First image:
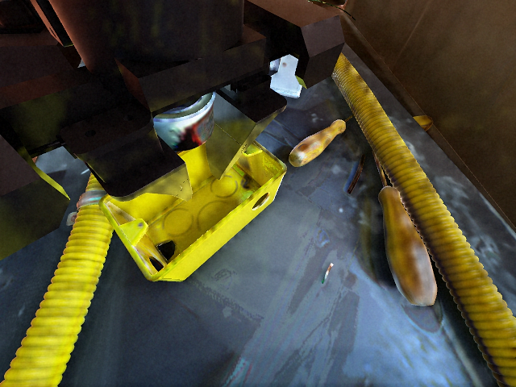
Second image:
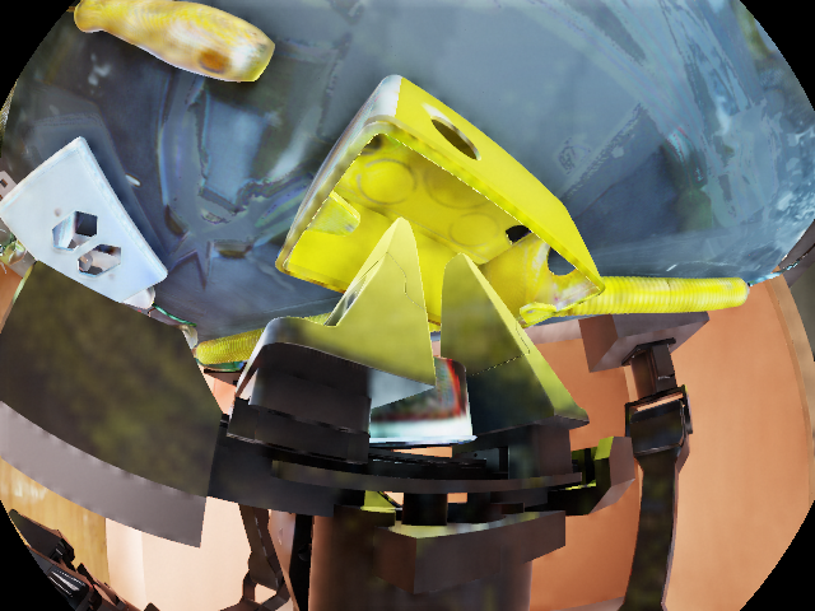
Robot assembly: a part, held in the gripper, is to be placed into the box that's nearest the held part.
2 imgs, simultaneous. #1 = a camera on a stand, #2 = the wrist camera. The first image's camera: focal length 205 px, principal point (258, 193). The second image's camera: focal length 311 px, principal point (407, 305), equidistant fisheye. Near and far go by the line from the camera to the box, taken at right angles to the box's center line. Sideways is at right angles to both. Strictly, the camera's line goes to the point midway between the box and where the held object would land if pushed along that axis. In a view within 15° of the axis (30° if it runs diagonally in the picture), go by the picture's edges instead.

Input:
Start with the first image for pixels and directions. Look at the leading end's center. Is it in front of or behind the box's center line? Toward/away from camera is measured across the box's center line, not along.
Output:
Behind
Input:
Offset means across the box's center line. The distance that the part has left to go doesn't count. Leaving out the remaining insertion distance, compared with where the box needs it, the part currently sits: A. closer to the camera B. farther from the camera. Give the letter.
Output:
B
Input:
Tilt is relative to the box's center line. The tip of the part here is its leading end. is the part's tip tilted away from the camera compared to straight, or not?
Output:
yes
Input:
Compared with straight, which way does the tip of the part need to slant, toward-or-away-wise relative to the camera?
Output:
Toward the camera
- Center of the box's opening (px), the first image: (199, 182)
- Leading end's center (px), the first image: (181, 125)
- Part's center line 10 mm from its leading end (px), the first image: (176, 111)
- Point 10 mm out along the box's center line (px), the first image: (196, 174)
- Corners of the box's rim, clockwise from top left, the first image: (101, 201), (229, 122), (285, 166), (153, 276)
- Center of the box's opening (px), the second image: (459, 277)
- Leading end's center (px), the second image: (406, 376)
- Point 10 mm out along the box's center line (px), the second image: (461, 303)
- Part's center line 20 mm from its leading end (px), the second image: (409, 438)
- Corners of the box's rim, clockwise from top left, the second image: (373, 126), (601, 290), (491, 340), (281, 268)
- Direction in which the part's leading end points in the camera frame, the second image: [-0.05, -0.87, 0.49]
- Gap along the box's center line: 31.8 mm
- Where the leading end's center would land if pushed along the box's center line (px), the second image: (407, 291)
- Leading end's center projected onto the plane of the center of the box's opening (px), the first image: (194, 160)
